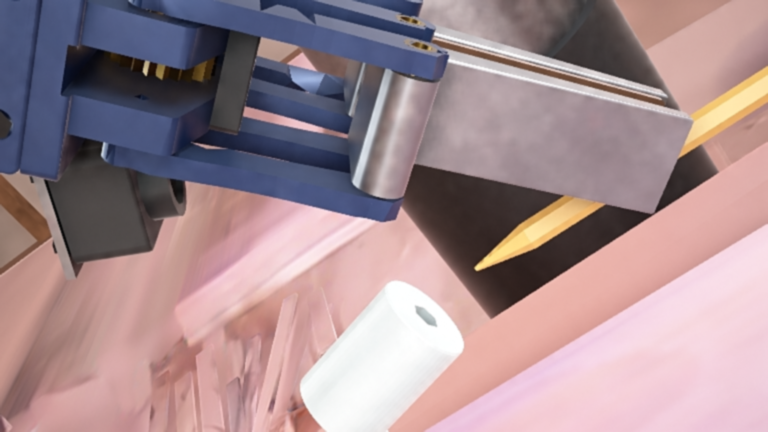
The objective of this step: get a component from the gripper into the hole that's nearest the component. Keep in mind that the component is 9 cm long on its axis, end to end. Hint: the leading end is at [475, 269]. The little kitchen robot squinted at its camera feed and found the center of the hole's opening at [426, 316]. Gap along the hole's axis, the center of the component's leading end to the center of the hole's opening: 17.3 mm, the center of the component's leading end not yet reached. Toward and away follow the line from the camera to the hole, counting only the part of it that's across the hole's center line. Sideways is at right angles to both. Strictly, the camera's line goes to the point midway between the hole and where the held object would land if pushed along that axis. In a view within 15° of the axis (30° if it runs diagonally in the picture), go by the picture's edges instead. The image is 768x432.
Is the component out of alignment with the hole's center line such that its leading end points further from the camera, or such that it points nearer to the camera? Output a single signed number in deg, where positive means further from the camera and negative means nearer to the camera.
-7
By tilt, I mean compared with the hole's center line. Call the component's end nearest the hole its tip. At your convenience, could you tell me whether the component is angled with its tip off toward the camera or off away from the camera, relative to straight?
Toward
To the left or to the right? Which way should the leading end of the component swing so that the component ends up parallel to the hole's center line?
right
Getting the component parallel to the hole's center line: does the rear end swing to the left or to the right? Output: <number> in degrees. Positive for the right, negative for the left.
-14
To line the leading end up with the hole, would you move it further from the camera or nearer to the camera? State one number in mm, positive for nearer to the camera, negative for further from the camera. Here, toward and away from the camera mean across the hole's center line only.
-2.6
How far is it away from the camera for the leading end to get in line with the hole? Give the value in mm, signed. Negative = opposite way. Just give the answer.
2.6
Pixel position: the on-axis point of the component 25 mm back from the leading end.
[570, 209]
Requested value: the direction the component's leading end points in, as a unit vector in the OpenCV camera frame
[-0.82, 0.54, 0.20]
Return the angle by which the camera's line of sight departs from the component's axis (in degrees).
82
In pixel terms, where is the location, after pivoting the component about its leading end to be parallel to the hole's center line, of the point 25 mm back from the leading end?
[550, 188]
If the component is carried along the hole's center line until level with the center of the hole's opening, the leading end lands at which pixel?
[426, 321]
